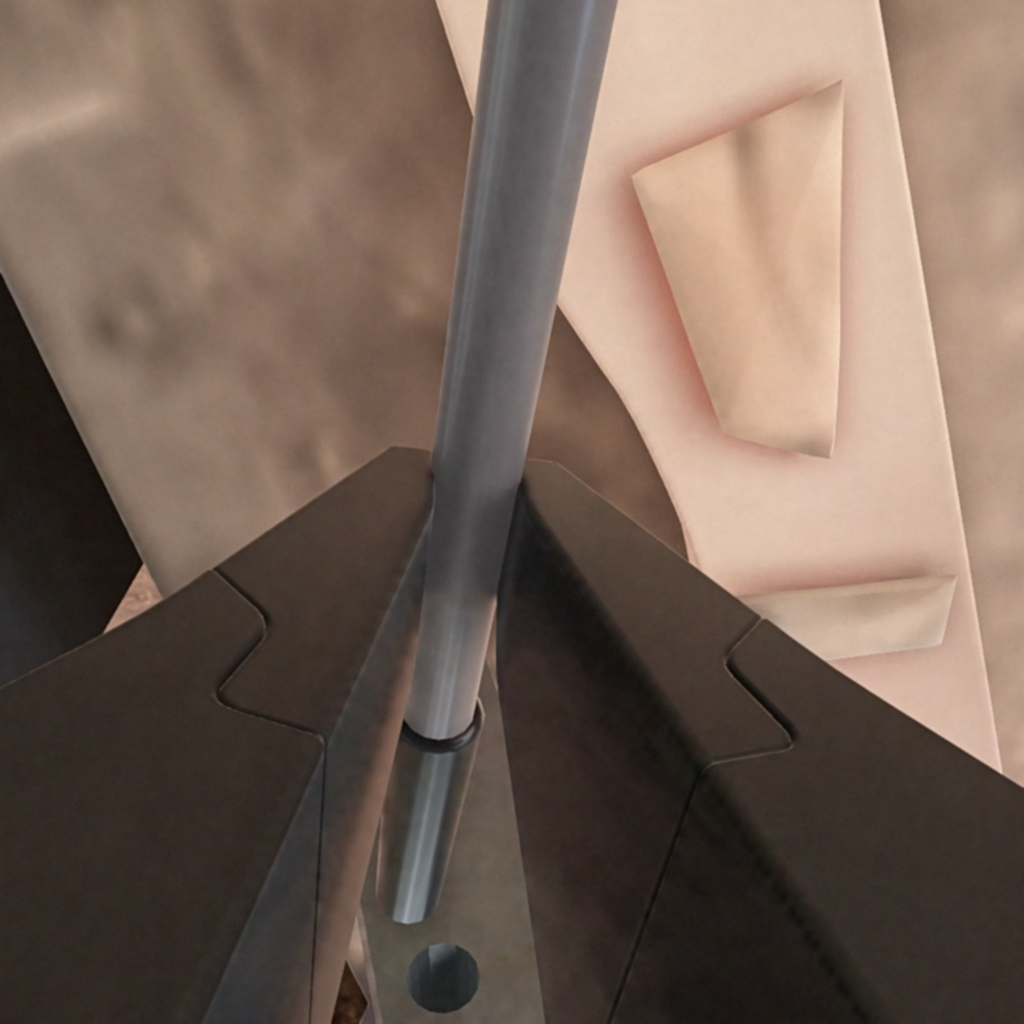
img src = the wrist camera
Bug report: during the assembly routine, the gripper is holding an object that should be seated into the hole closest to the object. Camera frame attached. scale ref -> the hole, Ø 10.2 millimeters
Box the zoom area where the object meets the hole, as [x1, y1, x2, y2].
[210, 660, 570, 1020]
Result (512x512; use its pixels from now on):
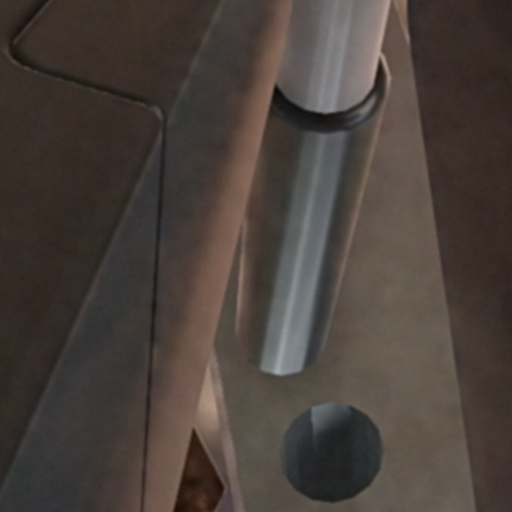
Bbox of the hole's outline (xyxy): [279, 402, 383, 503]
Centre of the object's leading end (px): [280, 337]
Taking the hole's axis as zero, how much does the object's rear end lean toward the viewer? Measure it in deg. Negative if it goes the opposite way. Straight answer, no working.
6
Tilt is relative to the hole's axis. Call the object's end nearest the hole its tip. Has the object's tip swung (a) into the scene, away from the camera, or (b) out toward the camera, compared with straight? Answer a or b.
a
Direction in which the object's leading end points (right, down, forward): [-0.14, 0.69, 0.71]
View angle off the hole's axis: 27 degrees
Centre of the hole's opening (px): [331, 451]
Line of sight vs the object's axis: 26 degrees
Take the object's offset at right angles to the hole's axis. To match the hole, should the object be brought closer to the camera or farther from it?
Closer
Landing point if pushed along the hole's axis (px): [289, 445]
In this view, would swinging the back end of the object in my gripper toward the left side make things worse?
No
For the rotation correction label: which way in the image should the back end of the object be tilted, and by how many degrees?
Left, 6°
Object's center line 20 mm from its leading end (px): [298, 229]
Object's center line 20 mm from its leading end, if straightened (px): [270, 210]
